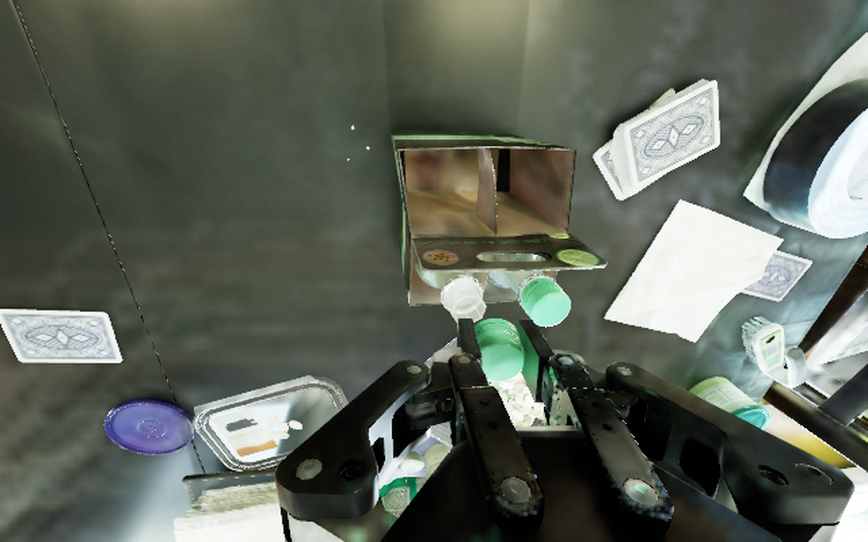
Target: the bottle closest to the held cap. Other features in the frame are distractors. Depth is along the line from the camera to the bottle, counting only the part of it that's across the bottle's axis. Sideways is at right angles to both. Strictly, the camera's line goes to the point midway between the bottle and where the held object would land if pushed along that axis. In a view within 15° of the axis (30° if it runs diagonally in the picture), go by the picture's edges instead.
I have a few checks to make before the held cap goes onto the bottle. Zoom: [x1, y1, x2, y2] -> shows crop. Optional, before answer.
[420, 250, 560, 390]
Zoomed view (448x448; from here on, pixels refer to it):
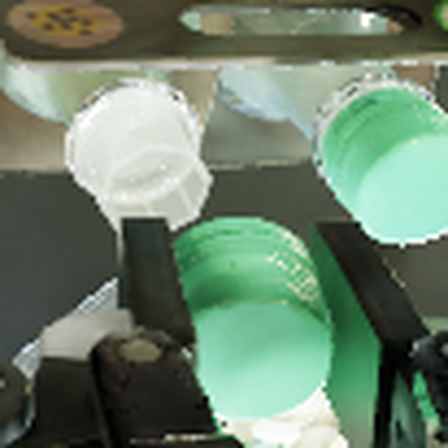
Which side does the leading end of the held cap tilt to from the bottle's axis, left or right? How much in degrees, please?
right, 9°
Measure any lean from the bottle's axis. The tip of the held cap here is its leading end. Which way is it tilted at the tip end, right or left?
right
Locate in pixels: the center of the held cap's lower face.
(233, 280)
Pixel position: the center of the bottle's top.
(155, 191)
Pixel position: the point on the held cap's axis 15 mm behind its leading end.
(247, 347)
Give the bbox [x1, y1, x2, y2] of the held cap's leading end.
[154, 216, 313, 339]
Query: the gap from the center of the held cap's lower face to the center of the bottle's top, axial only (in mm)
28.4 mm
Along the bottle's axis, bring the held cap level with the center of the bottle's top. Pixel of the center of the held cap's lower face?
(185, 180)
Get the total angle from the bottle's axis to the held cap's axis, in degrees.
10°
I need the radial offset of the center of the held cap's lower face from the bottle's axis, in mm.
5.8 mm
